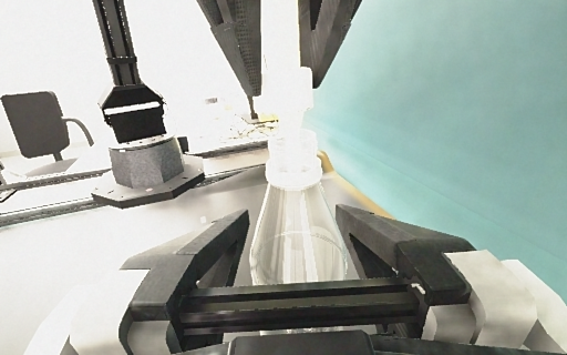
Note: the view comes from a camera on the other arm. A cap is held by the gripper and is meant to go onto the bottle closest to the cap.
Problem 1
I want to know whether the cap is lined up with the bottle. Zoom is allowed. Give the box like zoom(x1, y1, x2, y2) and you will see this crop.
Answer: zoom(220, 40, 350, 170)
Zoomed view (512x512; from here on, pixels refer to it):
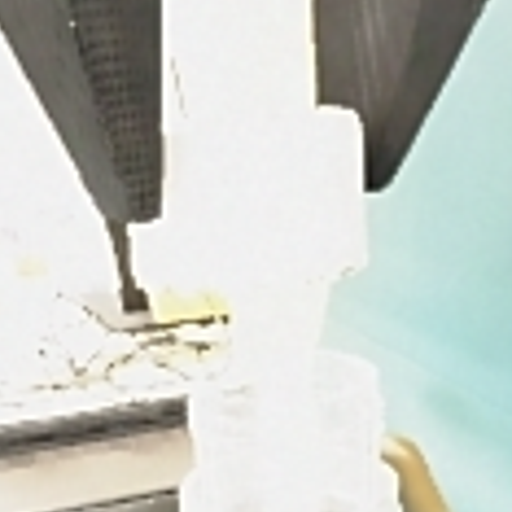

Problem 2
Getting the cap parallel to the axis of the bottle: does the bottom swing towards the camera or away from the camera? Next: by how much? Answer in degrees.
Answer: Away, 1°

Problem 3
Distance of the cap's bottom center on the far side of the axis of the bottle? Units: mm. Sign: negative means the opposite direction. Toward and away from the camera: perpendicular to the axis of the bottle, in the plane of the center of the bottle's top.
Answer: 2.7
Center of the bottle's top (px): [284, 375]
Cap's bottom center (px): [250, 270]
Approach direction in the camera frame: [0.06, 0.89, 0.44]
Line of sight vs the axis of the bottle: 73°
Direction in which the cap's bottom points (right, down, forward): [0.08, 0.90, 0.43]
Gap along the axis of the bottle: 13.6 mm
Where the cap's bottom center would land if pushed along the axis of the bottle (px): [256, 371]
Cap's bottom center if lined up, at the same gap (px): [279, 272]
